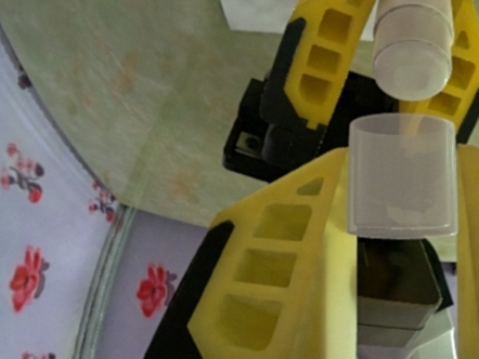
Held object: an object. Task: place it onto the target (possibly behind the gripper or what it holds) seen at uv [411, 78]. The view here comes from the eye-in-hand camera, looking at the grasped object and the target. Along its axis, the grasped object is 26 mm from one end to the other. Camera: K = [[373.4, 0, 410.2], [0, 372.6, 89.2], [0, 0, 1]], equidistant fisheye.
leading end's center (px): (402, 125)
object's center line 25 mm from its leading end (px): (402, 229)
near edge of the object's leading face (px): (402, 112)
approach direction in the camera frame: [0.02, -0.72, 0.69]
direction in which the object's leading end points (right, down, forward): [0.00, -0.95, 0.31]
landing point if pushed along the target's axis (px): (404, 79)
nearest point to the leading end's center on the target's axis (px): (410, 125)

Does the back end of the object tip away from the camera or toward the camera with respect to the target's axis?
away

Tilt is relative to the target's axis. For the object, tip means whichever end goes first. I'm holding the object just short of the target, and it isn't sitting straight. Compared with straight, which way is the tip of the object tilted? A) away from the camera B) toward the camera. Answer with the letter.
B

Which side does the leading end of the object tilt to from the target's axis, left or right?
left

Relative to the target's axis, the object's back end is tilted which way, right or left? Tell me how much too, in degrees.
right, 2°

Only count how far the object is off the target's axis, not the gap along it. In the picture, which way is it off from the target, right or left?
left

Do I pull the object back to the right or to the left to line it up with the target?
right

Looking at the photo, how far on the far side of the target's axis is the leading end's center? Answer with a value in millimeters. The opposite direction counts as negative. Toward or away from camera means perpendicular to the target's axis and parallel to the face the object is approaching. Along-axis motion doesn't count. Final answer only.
0
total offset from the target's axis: 2 mm
